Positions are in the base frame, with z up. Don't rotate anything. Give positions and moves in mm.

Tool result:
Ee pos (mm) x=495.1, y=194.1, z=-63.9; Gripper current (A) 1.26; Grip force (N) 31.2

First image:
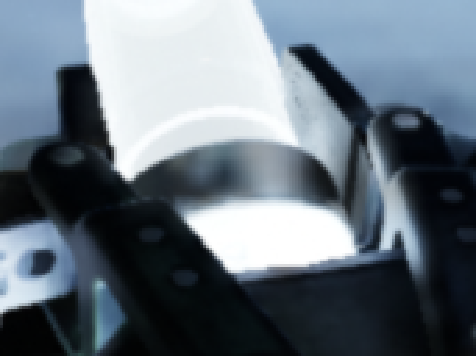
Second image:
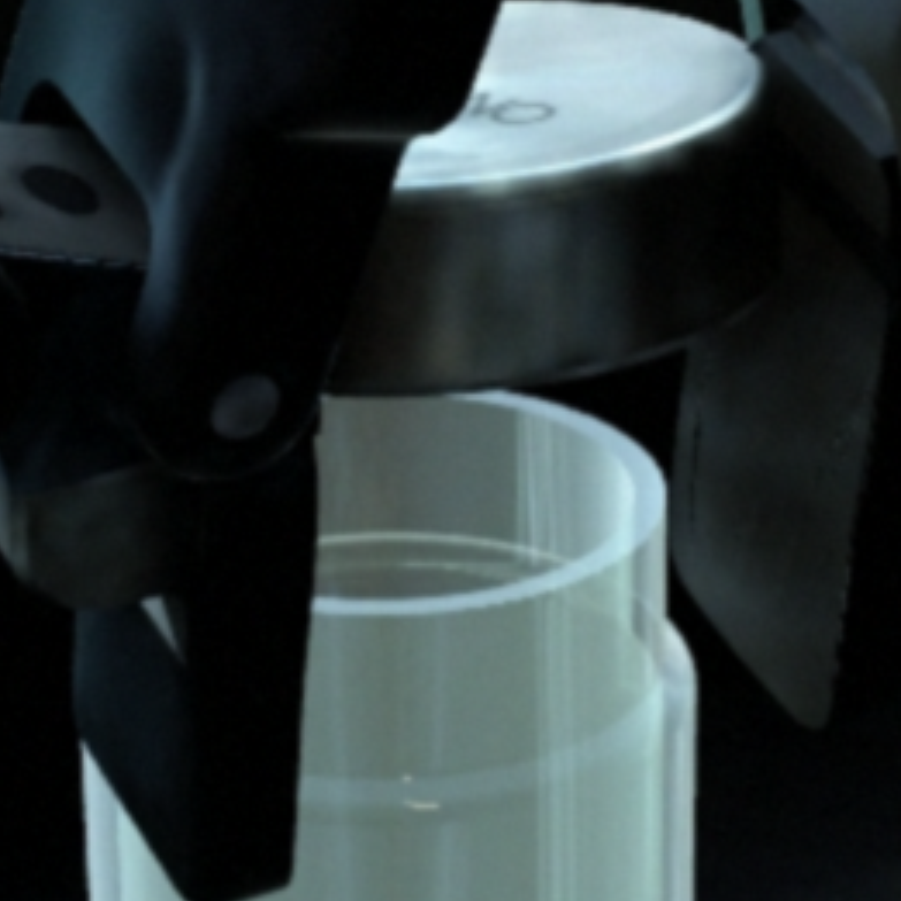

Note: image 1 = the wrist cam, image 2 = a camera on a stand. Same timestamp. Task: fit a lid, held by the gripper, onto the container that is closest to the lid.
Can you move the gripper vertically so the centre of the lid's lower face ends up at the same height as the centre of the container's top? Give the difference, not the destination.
x=0.0, y=0.0, z=-16.9
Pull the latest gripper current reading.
1.26 A
